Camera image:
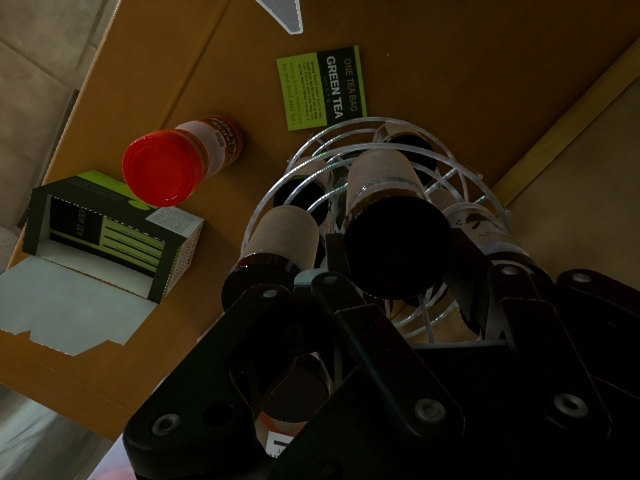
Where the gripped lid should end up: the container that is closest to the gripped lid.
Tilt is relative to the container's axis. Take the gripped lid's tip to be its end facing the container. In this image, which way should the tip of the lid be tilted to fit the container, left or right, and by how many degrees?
Right, 6.3 degrees

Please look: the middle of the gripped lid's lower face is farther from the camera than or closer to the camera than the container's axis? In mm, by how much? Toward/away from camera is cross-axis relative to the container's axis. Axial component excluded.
Closer, 3 mm

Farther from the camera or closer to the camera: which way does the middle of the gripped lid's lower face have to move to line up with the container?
Farther
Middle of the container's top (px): x=389, y=220
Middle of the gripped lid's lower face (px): x=392, y=240
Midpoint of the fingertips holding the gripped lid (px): x=391, y=249
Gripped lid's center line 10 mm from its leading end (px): x=396, y=248
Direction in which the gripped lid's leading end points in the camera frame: [-0.02, -0.36, 0.93]
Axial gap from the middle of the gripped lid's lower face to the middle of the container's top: 28 mm
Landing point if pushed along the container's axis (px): x=387, y=216
